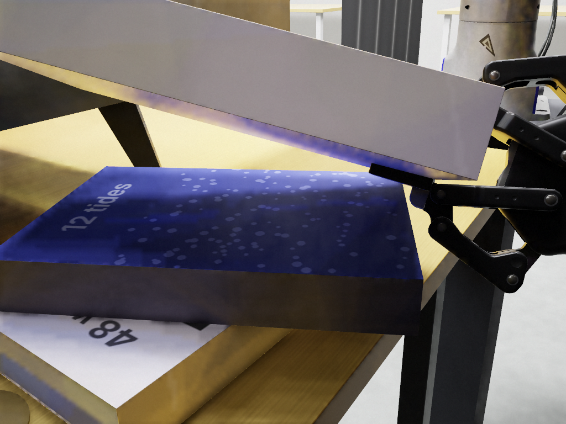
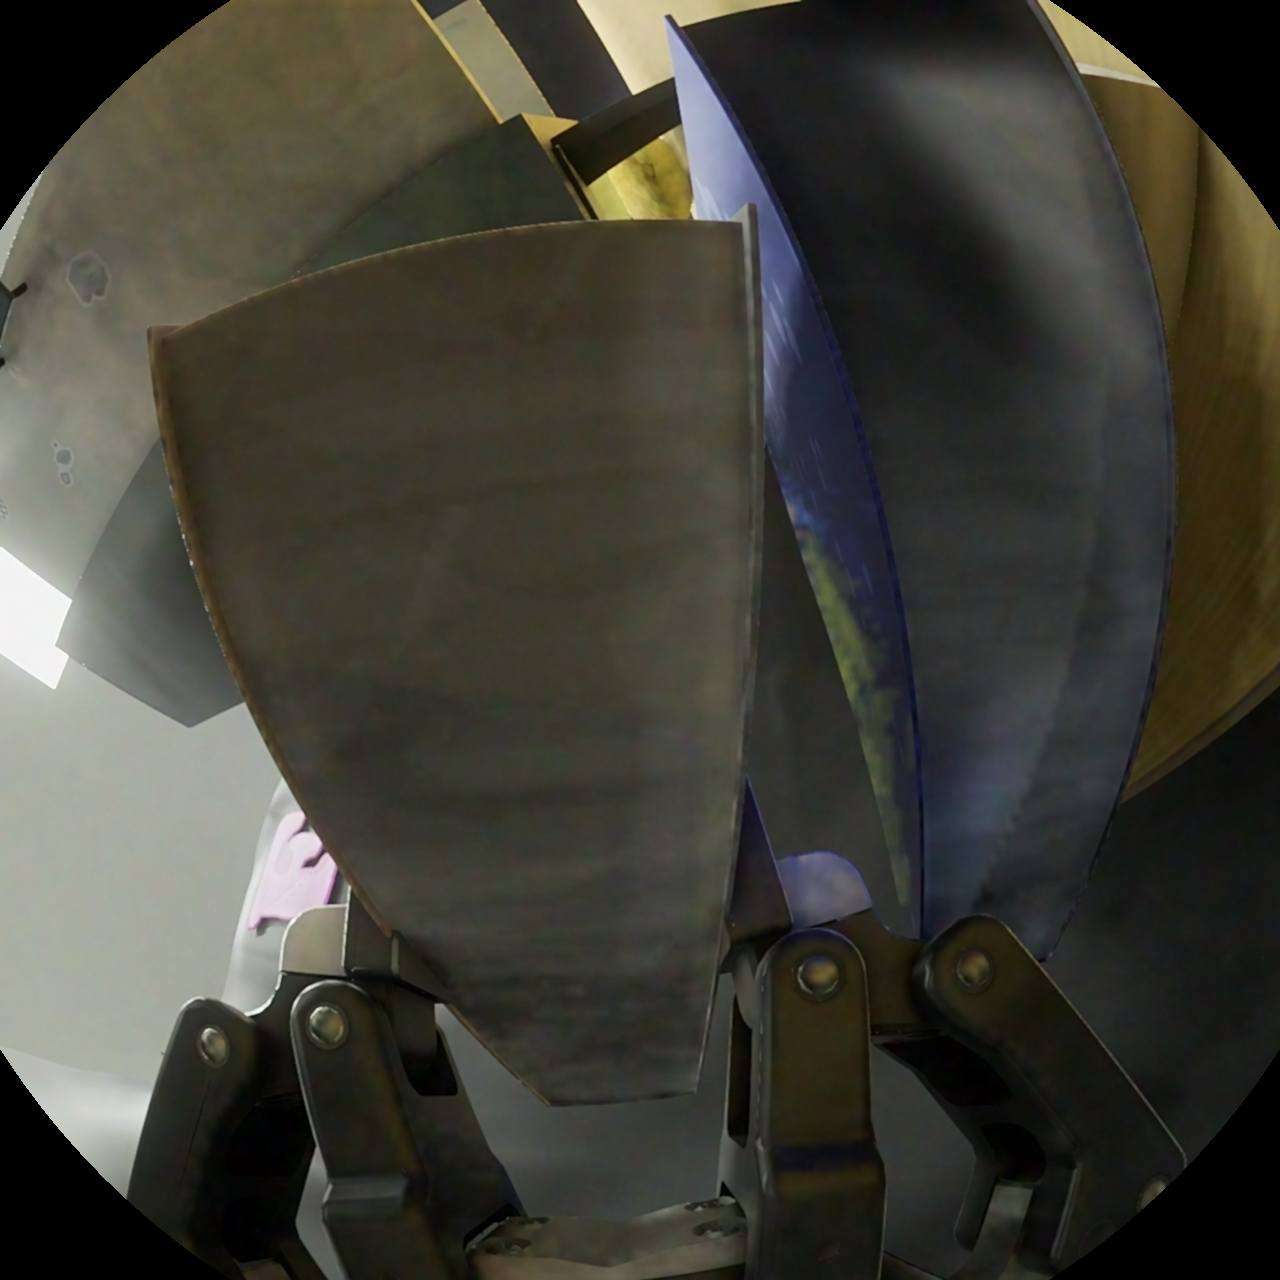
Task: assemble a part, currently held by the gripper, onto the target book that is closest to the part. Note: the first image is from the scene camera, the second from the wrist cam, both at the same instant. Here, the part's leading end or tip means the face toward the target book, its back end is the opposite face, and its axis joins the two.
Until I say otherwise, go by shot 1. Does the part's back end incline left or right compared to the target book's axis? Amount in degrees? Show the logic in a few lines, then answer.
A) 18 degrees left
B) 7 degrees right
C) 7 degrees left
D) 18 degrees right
Leading end at (223, 122)
30 mm back along its center line: (236, 73)
If it were straight, that would be at (220, 71)
The difference has a component of 16.2 px right
At about 1.71 px/mm, that's 16.2 / 1.71 = 9.5 mm
Its back end leans asin(9.5 / 30) = 18° that way, so its leading end points left
Answer: D

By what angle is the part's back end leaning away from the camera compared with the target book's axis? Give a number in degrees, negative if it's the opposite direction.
17

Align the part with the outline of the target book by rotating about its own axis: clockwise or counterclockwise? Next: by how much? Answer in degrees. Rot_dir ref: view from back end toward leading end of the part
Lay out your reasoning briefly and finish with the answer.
Across its leading end, its midline runs from (19, 66) to (436, 179)
Matched to the target book, that would run from (20, 67) to (436, 179)
So it's rolled about 1° counterclockwise
Answer: clockwise, 1 degree

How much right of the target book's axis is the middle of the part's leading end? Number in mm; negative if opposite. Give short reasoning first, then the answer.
Leading end at (223, 122), target book at (225, 208)
Gap along the axis ≈ 62.7 mm
Pushed straight on, it lands at (229, 217)
Its miss has a component of 3.6 px right
Scale that way ≈ 1.53 px/mm
Offset = 3.6 / 1.53 = 2.4 mm
Answer: 2.4

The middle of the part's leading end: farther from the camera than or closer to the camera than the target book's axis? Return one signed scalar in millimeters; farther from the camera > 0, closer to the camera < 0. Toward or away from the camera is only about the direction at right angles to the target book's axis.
-15.0
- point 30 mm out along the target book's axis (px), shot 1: (222, 166)
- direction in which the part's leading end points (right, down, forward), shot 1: [-0.26, 0.96, 0.08]
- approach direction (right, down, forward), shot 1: [0.02, 0.92, 0.40]
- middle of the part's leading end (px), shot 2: (630, 601)
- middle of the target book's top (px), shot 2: (796, 500)
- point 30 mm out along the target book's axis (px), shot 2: (708, 528)
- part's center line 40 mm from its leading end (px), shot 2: (514, 613)
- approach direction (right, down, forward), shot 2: [0.91, -0.27, -0.31]
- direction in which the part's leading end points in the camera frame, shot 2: [0.99, -0.10, 0.07]
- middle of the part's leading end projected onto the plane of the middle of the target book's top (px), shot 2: (810, 545)

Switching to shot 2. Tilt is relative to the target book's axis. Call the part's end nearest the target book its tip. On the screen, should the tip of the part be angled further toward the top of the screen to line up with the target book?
Yes

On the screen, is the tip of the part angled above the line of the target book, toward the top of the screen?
No
